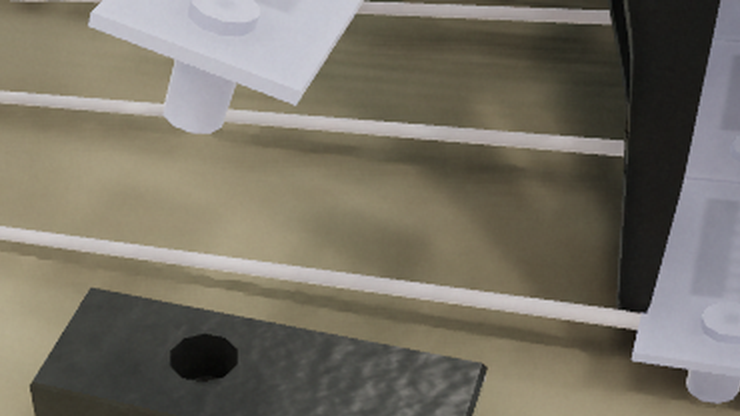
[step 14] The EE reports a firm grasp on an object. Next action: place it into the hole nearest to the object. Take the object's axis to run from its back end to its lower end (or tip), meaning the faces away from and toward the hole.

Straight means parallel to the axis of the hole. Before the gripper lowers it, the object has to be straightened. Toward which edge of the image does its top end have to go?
Left
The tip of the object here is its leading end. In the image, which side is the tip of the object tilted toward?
Left
